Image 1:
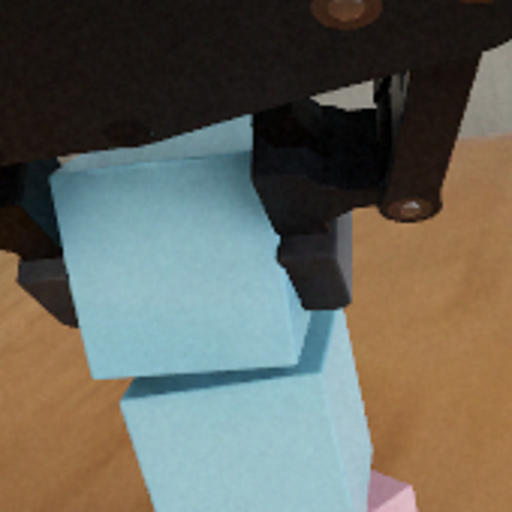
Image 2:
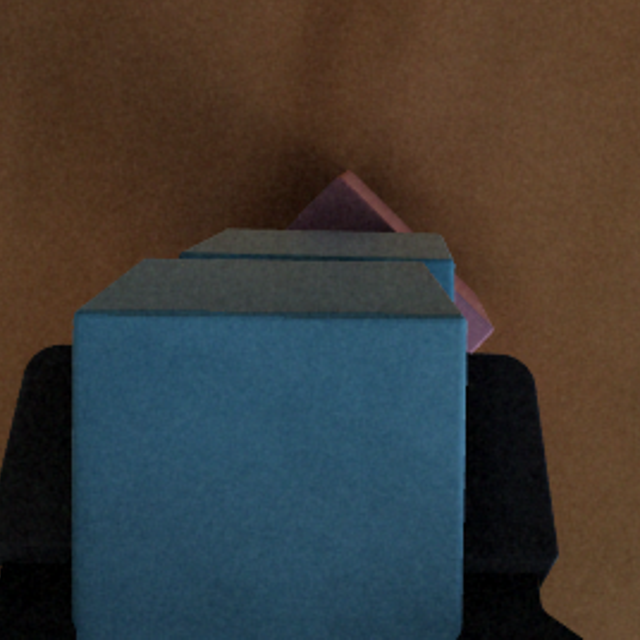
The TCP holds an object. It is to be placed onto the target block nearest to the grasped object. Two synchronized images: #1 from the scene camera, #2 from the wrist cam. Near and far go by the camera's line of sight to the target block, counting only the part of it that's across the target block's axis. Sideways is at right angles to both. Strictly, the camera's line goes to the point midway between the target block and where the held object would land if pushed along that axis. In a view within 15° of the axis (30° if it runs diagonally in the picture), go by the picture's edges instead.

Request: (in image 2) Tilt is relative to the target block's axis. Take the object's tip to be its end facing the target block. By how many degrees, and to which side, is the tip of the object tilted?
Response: 4° to the left

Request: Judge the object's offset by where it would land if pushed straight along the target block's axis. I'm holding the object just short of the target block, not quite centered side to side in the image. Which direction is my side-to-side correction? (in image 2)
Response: Rightward.

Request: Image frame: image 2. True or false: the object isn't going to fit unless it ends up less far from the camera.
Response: True

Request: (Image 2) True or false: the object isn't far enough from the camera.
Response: False

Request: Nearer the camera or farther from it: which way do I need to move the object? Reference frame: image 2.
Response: Nearer the camera.
